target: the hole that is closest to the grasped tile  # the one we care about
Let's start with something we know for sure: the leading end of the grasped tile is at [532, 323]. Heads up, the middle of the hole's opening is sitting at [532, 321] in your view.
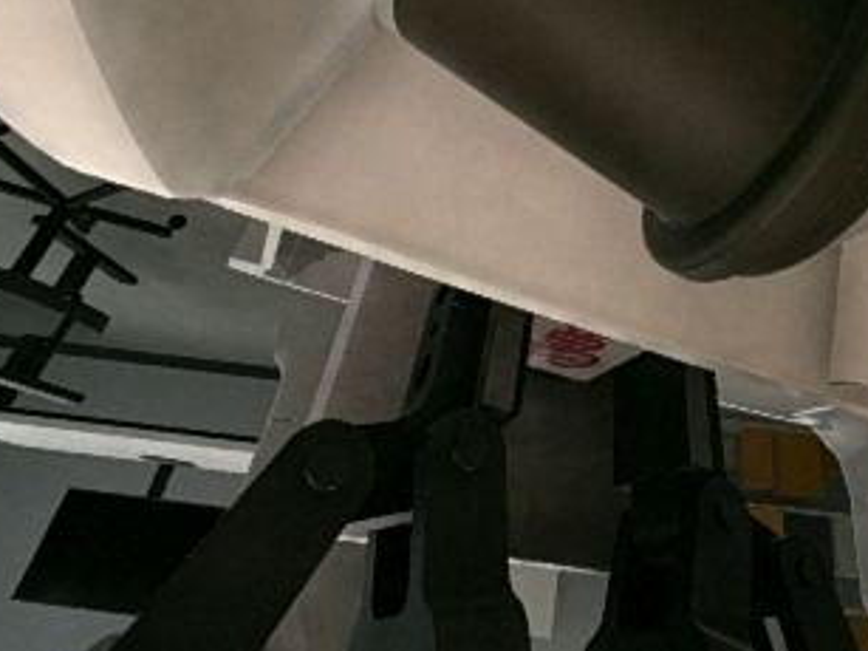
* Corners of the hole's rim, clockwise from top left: [475, 255], [599, 294], [590, 388], [453, 353]
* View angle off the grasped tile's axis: 35 degrees
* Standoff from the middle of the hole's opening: 2.2 mm
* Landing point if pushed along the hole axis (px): [528, 326]
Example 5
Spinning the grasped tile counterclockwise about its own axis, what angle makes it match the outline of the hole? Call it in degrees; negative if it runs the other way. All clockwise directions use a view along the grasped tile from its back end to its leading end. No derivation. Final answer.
0
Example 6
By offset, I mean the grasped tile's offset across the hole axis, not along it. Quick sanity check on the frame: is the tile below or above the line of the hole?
Below
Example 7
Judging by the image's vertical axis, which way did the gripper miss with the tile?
Down
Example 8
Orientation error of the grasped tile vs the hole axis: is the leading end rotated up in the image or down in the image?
Down
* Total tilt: 7 degrees
